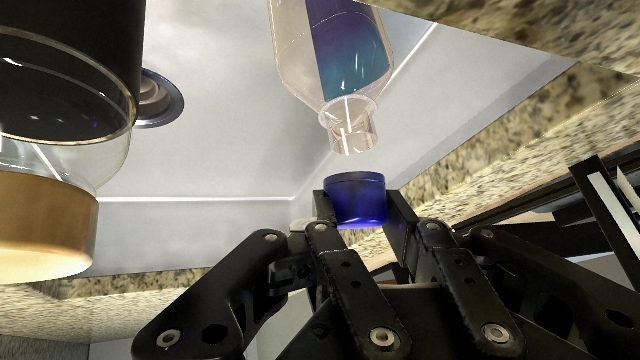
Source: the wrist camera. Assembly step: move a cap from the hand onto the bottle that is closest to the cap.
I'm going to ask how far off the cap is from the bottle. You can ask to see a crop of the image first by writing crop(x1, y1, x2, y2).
crop(300, 90, 470, 260)
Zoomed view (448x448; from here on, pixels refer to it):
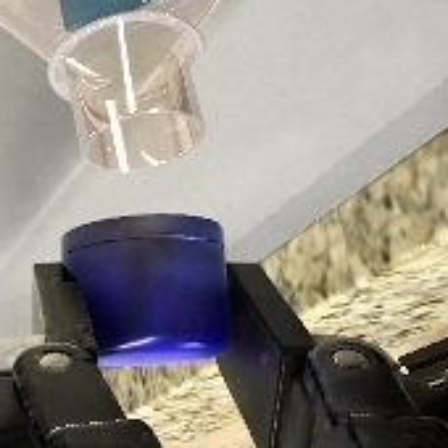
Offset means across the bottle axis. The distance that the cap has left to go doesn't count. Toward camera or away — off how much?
2.6 mm toward the camera.
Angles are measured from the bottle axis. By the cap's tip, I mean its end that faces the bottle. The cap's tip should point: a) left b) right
a
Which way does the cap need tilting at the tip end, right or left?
Left
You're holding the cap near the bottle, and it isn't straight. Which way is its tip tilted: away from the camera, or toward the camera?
toward
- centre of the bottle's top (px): (143, 142)
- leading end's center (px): (141, 234)
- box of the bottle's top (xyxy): [81, 107, 204, 173]
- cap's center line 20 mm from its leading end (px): (148, 340)
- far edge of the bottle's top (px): (148, 169)
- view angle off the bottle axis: 62 degrees
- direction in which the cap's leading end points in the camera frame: [-0.04, -0.97, 0.24]
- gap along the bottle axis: 20.5 mm
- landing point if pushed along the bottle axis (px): (120, 141)
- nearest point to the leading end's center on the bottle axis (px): (164, 235)
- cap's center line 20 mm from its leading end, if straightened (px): (162, 335)
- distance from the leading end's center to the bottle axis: 5.0 mm
